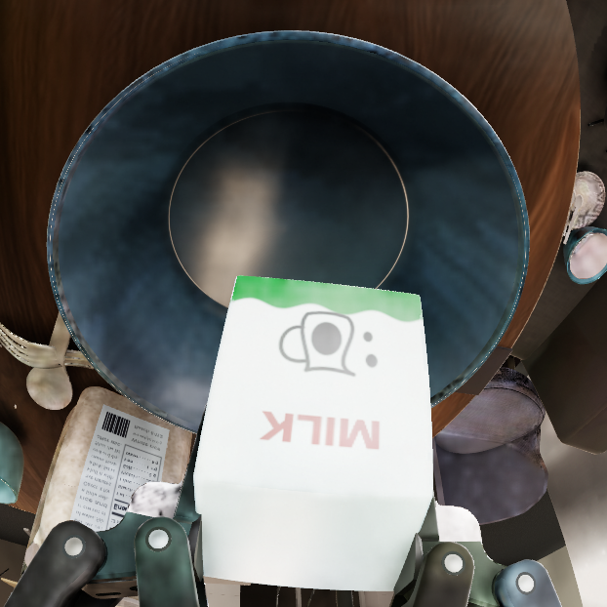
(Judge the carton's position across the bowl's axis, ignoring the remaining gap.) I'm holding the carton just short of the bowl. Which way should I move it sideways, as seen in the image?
Left.
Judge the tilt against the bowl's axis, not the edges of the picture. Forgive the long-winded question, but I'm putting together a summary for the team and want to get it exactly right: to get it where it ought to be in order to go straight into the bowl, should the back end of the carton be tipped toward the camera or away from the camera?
Toward
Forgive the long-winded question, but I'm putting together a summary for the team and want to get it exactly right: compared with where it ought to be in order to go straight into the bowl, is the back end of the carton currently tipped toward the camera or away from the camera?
Away
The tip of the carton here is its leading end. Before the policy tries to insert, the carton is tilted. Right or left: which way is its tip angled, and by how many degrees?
Right, 9 degrees
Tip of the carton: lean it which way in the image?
Left
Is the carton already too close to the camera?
No
